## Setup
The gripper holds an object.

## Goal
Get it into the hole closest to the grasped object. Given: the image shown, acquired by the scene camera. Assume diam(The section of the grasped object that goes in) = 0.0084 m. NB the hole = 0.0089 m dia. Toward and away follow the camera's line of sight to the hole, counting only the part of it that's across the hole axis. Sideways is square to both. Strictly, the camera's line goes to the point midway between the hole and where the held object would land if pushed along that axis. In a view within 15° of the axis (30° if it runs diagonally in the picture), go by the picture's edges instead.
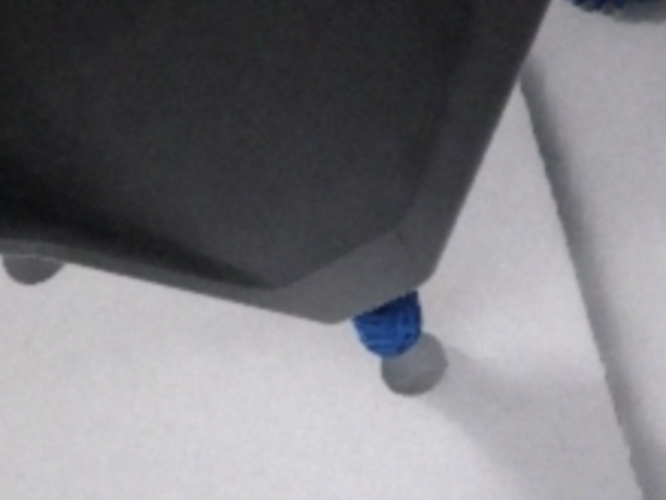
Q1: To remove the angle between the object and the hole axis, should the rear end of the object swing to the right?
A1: no
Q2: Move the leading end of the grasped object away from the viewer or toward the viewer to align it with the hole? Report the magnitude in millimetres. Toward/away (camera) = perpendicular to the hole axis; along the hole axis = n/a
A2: toward, 3 mm
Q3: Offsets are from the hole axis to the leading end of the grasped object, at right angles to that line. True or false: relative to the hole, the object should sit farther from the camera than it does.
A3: False
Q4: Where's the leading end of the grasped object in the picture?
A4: [390, 326]
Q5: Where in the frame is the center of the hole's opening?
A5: [412, 363]
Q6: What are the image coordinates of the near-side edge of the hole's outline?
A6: [428, 390]
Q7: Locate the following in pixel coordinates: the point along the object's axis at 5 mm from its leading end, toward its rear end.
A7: [384, 307]
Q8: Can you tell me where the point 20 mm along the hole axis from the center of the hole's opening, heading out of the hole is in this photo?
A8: [369, 290]
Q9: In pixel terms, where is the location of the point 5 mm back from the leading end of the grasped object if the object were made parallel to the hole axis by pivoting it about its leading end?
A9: [379, 308]
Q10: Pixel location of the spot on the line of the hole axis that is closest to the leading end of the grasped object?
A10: [401, 344]
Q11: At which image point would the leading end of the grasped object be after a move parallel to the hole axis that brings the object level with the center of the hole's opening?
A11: [402, 346]
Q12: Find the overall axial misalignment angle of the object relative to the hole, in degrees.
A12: 7°
